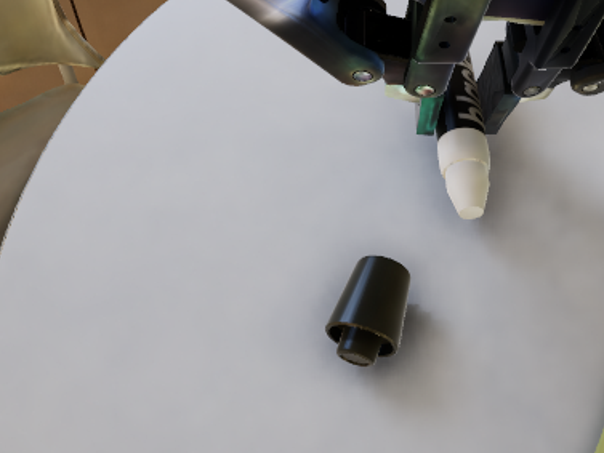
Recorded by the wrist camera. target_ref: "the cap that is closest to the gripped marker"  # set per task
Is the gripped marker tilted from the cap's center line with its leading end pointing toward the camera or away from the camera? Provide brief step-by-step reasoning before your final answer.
Leading end at (471, 213)
50 mm back along its center line: (455, 102)
If it were straight, that would be at (485, 120)
The difference has a component of 14.9 px toward the camera
At about 2.02 px/mm, that's 14.9 / 2.02 = 7.4 mm
Its tail end leans asin(7.4 / 50) = 9° that way, so its leading end points away from the camera
So: Away
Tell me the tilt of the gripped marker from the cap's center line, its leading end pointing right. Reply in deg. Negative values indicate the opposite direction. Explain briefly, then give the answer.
Leading end at (471, 213)
50 mm back along its center line: (455, 102)
If it were straight, that would be at (485, 120)
The difference has a component of 32.9 px left
At about 2.5 px/mm, that's 32.9 / 2.5 = 13.2 mm
Its tail end leans asin(13.2 / 50) = 15° that way, so its leading end points right
So: 15
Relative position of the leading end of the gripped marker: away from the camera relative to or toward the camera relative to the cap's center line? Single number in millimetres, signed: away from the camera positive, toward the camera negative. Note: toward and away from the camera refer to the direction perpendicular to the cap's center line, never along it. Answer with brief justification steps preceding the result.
Leading end at (471, 213), cap at (383, 271)
Gap along the axis ≈ 28.0 mm
Pushed straight in, it lands at (457, 287)
Its miss has a component of 2.5 px toward the camera
Scale that way ≈ 1.79 px/mm
Offset = 2.5 / 1.79 = 1.4 mm
So: -1.4
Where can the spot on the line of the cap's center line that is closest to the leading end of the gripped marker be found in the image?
(406, 200)
